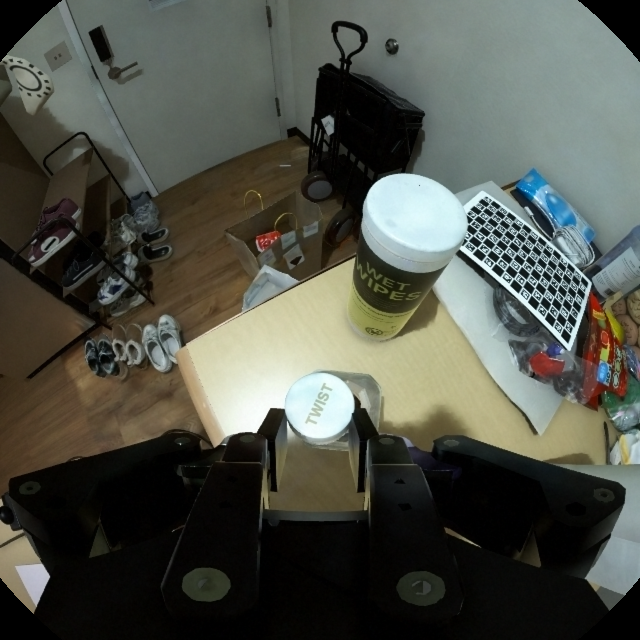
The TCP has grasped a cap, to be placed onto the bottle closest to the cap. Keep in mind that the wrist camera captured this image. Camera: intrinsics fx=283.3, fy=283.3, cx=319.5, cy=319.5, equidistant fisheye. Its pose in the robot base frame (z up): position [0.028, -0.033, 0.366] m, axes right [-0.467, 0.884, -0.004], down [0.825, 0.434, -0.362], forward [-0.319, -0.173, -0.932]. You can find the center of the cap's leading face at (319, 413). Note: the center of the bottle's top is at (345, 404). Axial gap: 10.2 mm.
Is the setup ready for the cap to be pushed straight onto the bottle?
No. Tilt the cap's rear end 7° toward the bottom of the picture, pivoting on its leading end. Move the cap 13.7 mm to the right and 5.1 mm toward the top of the picture. Then guide it straight on.
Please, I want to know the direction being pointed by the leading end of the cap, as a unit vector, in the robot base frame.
[0.10, 0.07, -0.99]
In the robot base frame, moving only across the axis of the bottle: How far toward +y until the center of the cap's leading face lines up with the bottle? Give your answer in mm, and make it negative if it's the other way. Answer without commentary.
+9.7
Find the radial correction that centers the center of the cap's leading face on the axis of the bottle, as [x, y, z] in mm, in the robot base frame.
[-10.8, 9.7, 0.0]
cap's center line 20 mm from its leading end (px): (319, 405)
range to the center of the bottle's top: 15.3 cm
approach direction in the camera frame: [0.00, 0.36, 0.93]
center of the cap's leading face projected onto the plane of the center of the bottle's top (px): (320, 414)
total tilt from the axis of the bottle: 7°
